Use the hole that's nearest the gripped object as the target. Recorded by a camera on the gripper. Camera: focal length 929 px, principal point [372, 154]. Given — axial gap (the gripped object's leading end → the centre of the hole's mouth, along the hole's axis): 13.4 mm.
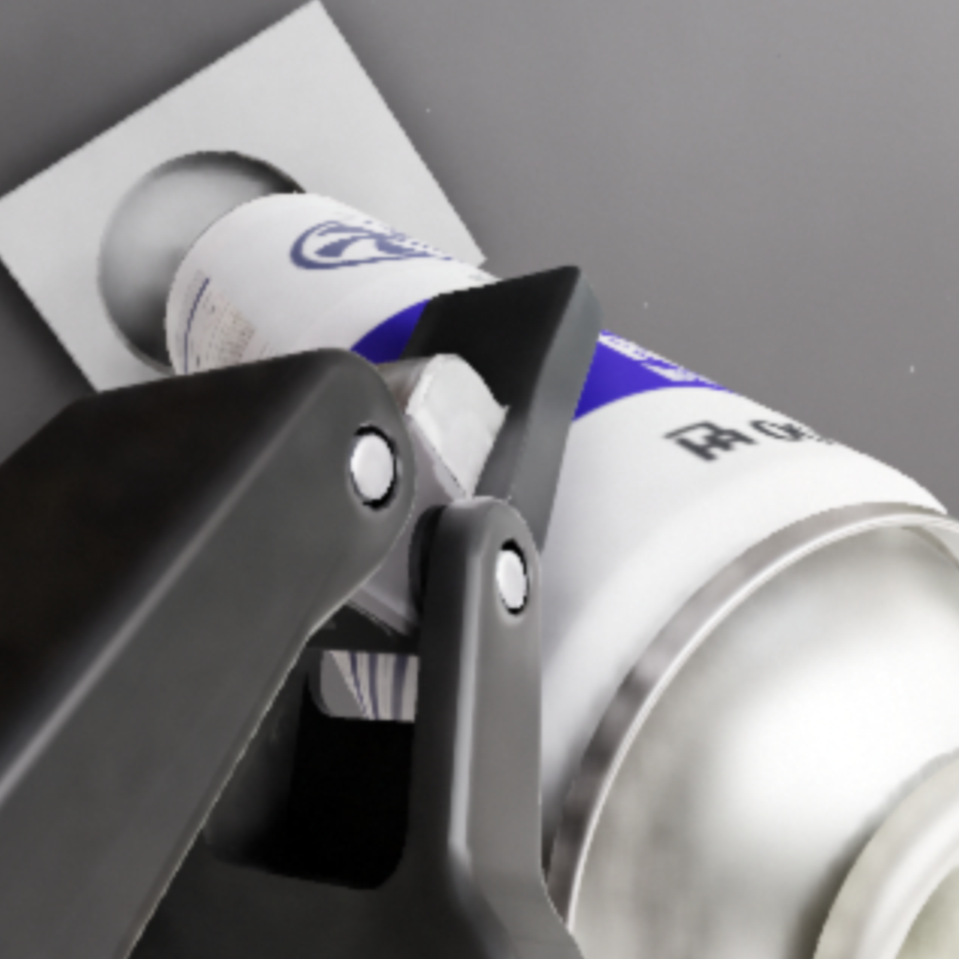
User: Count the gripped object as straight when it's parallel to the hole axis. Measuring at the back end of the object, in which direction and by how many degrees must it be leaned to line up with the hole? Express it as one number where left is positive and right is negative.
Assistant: +8.1°
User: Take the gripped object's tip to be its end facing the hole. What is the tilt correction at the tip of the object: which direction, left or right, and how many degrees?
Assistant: Right, 8.1°
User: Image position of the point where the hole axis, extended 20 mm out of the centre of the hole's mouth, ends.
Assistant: [224, 274]
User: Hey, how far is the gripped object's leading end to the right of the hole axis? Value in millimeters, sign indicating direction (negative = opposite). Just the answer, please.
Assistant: 15.1
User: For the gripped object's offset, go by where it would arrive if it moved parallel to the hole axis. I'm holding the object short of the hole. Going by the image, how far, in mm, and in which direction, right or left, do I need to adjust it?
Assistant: 15.1 mm, left
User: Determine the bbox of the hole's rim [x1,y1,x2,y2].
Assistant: [95, 150, 331, 383]
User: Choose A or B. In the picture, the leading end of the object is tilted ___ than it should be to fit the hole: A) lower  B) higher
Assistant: B
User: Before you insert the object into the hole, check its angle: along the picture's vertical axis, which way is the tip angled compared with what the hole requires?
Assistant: Up
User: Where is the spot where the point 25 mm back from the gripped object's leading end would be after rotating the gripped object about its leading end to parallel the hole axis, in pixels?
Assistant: [299, 322]
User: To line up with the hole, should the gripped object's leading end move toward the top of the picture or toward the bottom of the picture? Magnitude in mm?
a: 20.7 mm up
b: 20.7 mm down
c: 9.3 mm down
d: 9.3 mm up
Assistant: d
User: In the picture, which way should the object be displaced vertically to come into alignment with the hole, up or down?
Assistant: Up
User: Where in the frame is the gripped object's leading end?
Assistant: [282, 307]
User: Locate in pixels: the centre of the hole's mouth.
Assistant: [217, 266]
